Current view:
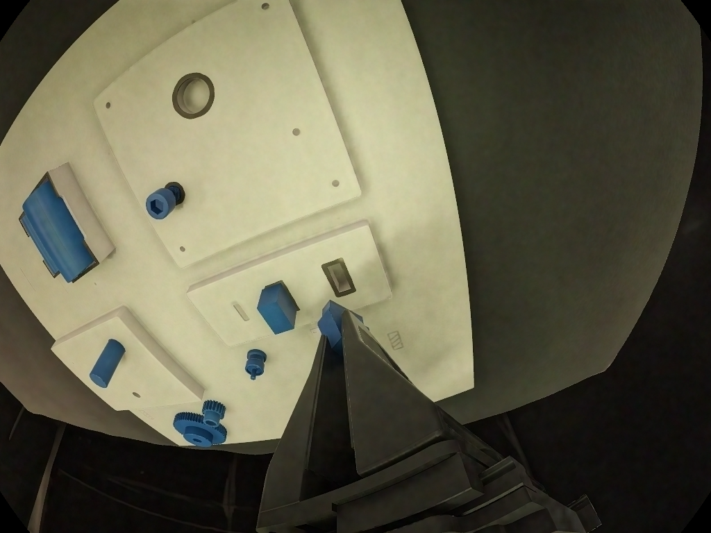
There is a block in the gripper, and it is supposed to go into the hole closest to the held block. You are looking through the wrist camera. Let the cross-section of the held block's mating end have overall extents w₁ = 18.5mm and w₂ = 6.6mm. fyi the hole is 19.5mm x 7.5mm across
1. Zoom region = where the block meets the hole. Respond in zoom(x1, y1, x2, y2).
zoom(300, 260, 400, 360)
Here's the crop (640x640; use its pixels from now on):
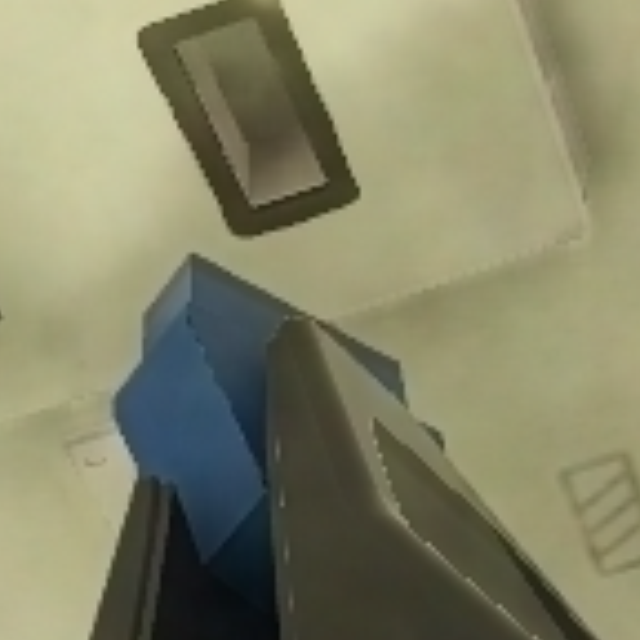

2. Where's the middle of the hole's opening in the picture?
(252, 119)

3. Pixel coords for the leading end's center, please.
(273, 340)

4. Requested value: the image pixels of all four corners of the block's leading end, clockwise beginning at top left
(190, 250), (400, 362), (350, 423), (142, 315)

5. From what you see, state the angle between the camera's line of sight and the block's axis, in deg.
34°

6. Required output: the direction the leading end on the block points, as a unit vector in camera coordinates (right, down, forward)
[-0.08, -0.42, 0.91]

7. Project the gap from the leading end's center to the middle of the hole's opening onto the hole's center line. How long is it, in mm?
28.9 mm

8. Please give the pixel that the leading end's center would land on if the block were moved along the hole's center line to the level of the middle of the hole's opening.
(250, 117)

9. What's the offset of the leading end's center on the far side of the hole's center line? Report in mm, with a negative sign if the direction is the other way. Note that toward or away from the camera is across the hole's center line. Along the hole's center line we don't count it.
-0.2

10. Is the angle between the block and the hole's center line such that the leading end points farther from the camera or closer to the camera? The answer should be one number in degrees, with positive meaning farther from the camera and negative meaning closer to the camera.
8

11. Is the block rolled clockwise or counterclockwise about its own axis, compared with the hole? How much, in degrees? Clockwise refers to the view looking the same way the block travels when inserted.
counterclockwise, 36°

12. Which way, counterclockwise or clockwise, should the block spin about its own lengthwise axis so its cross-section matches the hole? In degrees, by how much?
clockwise, 36°
